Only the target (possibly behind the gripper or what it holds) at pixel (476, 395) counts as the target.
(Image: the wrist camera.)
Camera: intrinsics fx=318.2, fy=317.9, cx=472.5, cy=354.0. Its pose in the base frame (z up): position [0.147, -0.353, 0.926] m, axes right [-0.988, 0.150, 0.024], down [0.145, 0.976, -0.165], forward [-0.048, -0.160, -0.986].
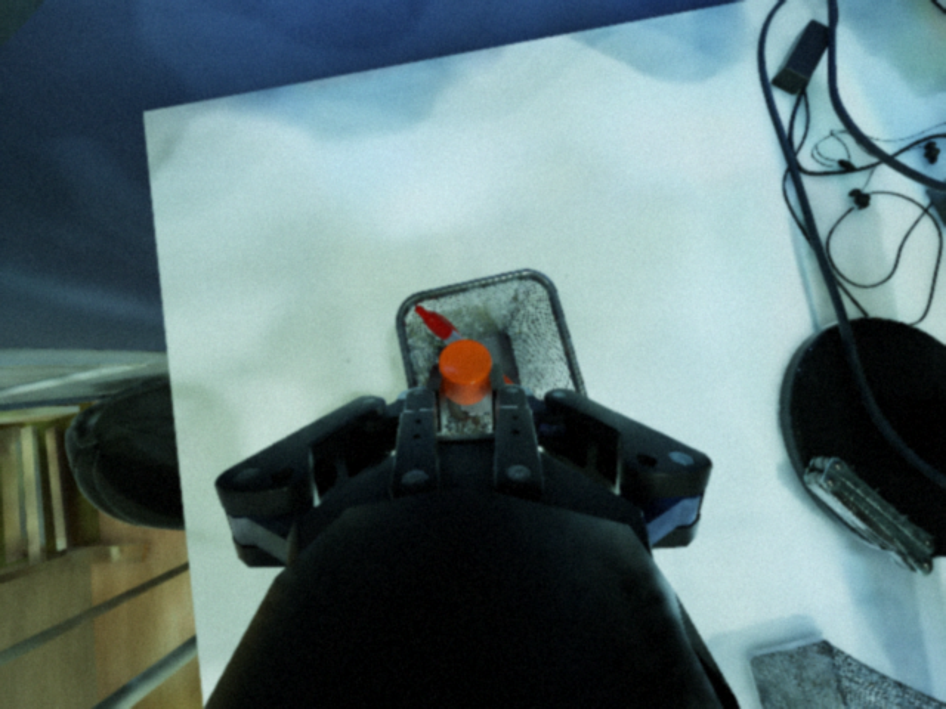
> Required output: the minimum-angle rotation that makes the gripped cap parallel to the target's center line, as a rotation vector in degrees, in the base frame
[-22, 2, 0]

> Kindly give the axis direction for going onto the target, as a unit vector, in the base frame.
[0.00, 0.00, -1.00]

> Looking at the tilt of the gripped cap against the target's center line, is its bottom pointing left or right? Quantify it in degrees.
right, 1.6°

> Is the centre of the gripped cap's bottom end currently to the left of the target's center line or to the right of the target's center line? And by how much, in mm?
left, 6 mm

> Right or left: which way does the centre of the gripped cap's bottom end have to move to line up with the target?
right

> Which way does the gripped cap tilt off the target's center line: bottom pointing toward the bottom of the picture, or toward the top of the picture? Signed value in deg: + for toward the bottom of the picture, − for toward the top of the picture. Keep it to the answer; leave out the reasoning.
21.9

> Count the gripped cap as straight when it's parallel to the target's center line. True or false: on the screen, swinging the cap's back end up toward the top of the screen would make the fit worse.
True

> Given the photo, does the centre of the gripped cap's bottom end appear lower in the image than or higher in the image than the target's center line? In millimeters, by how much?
higher, 7 mm

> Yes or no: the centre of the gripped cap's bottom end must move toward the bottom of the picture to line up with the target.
yes

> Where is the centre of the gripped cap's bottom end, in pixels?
(466, 382)

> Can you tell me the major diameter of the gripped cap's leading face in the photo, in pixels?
48 px

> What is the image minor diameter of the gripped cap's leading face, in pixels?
43 px

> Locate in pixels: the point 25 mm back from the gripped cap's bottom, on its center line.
(465, 360)

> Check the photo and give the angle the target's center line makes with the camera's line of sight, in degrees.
2.9°

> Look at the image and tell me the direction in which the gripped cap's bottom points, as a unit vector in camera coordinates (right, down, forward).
[0.01, 0.52, 0.85]

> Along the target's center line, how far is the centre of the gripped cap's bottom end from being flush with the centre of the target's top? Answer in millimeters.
Can't tell exactly from nearly end-on: about 0 to 15 mm. A look from the side would settle it.

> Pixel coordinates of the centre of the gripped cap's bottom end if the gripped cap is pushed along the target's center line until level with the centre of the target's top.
(466, 383)
